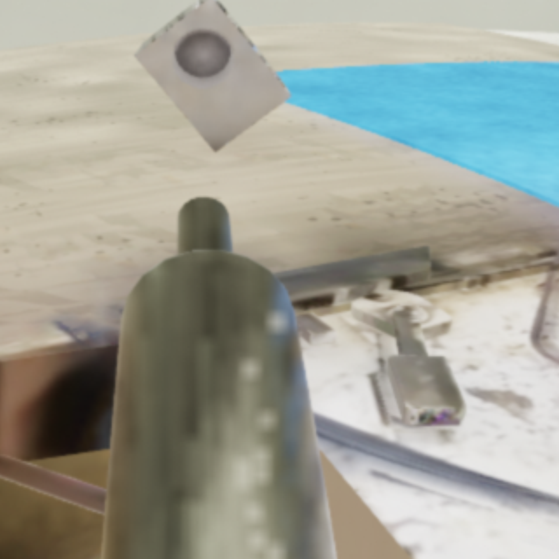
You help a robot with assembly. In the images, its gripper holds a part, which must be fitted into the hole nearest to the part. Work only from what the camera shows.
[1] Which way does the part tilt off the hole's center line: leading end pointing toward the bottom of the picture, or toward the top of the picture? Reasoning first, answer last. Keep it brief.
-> Leading end at (203, 218)
50 mm back along its center line: (214, 457)
If it were straight, that would be at (202, 378)
The difference has a component of 83.7 px toward the bottom of the picture
At about 8.36 px/mm, that's 83.7 / 8.36 = 10.0 mm
Its back end leans asin(10.0 / 50) = 12° that way, so its leading end points toward the top of the picture
Final answer: Up
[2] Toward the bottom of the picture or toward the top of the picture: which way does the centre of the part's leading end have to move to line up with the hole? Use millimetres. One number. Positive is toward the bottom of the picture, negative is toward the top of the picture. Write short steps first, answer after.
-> Leading end at (203, 218), hole at (202, 58)
Gap along the axis ≈ 202.6 mm
Pushed straight in, it lands at (203, 59)
Its miss has a component of 0.2 px toward the bottom of the picture
Scale that way ≈ 2.5 px/mm
Offset = 0.2 / 2.5 = 0.1 mm
Final answer: -0.1
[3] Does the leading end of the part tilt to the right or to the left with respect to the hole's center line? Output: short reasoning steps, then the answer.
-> Leading end at (203, 218)
50 mm back along its center line: (214, 457)
If it were straight, that would be at (202, 378)
The difference has a component of 14.3 px to the right
At about 9.86 px/mm, that's 14.3 / 9.86 = 1.5 mm
Its back end leans asin(1.5 / 50) = 2° that way, so its leading end points to the left
Final answer: Left
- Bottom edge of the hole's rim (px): (202, 88)
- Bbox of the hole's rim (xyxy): [172, 29, 233, 88]
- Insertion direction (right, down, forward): [0.04, -0.51, 0.86]
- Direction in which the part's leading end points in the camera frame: [0.01, -0.67, 0.74]
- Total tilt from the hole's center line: 12°
